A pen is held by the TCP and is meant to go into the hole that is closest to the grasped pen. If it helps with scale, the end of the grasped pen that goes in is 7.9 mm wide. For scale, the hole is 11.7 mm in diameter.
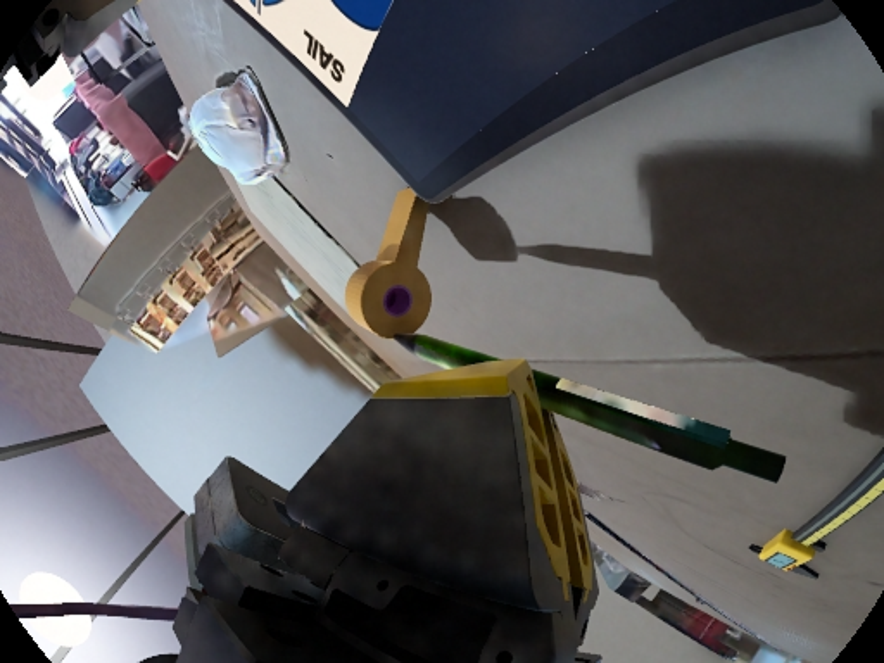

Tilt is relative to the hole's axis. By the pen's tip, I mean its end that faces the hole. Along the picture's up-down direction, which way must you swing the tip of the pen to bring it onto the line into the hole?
Upward

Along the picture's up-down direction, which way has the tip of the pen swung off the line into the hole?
Downward

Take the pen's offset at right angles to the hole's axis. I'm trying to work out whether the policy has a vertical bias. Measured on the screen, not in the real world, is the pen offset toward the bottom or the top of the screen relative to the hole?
Bottom

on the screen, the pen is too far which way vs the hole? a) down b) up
a

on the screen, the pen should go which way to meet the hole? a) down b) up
b

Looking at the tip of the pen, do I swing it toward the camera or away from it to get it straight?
Away
